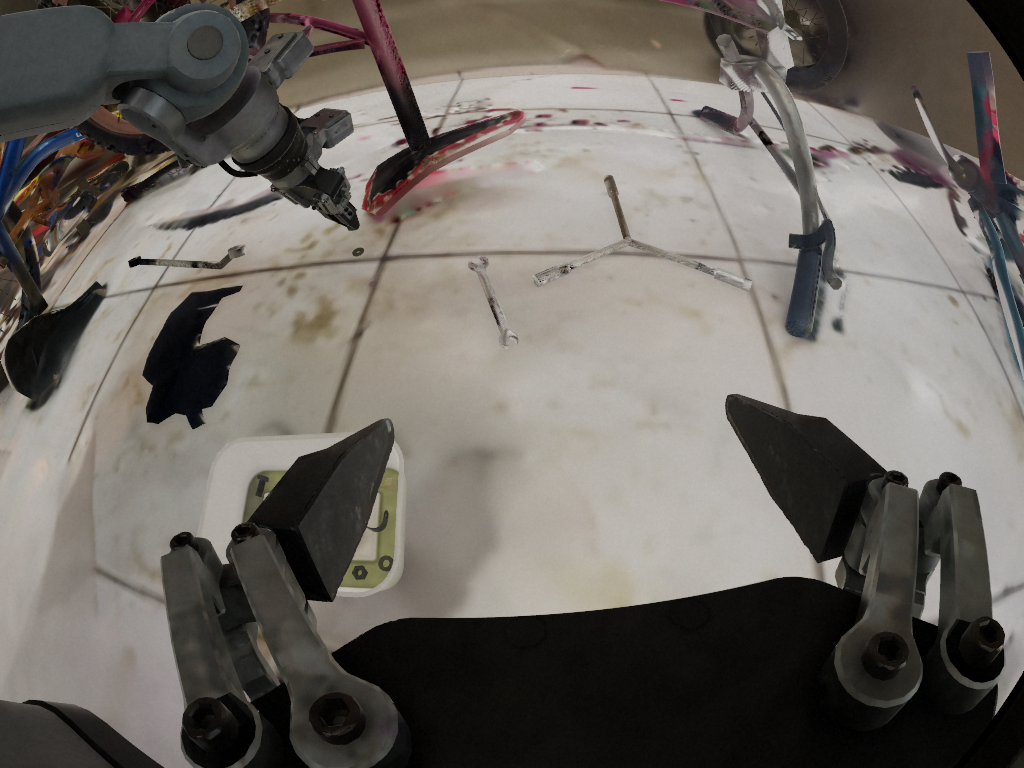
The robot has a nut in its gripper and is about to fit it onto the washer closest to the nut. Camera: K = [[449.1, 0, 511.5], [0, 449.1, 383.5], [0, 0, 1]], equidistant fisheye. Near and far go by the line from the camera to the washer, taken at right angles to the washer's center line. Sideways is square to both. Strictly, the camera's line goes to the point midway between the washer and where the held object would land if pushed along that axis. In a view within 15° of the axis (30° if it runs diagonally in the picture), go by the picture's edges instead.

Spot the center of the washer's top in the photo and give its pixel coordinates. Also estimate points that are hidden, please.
(357, 251)
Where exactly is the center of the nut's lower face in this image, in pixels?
(353, 227)
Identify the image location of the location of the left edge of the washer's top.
(352, 253)
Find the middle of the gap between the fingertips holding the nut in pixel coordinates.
(353, 226)
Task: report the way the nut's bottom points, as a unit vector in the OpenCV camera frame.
[-0.02, 0.49, 0.87]
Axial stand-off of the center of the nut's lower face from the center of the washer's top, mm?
34.0 mm
